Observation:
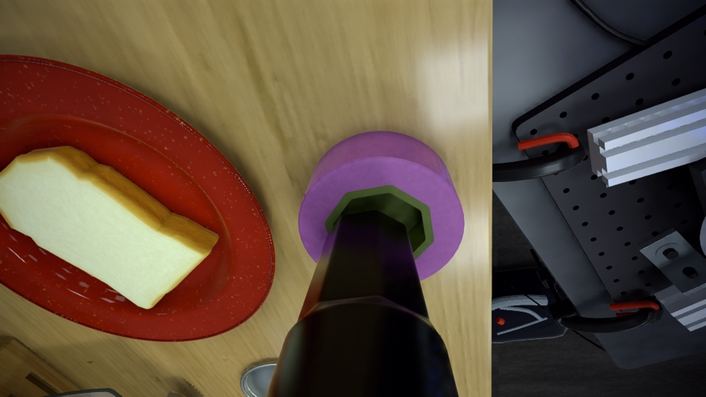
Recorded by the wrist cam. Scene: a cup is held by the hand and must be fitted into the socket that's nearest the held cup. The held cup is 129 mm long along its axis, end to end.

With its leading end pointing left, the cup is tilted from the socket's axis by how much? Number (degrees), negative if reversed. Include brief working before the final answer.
Leading end at x=368, y=243
50 mm back along its center line: x=366, y=308
If it were straight, that would be at x=365, y=308
The difference has a component of 0.8 px right
At about 2.0 px/mm, that's 0.8 / 2.0 = 0.4 mm
Its back end leans asin(0.4 / 50) = 0° that way
So: 0
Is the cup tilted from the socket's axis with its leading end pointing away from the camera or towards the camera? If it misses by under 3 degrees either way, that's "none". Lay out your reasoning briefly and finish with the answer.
If it were straight, the cup would be seen about 41° from end-on
It's seen about 40° from end-on
Its back end leans 41 - 40 = 1° towards the camera, so its leading end points away from the camera
So: none
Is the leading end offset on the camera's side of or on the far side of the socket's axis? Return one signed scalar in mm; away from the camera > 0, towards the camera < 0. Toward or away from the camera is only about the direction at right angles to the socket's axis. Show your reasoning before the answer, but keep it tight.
Leading end at x=368, y=243, socket at x=379, y=232
Gap along the axis ≈ 2.9 mm
Pushed straight in, it lands at x=368, y=240
Its miss has a component of 8.6 px away from the camera
Scale that way ≈ 1.23 px/mm
Offset = 8.6 / 1.23 = 7.0 mm
So: +7.0
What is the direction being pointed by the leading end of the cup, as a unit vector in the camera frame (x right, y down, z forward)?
[0.07, -0.54, 0.84]
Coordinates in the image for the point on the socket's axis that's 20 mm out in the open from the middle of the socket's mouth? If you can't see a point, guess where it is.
x=379, y=253
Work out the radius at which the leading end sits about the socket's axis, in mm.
9.6
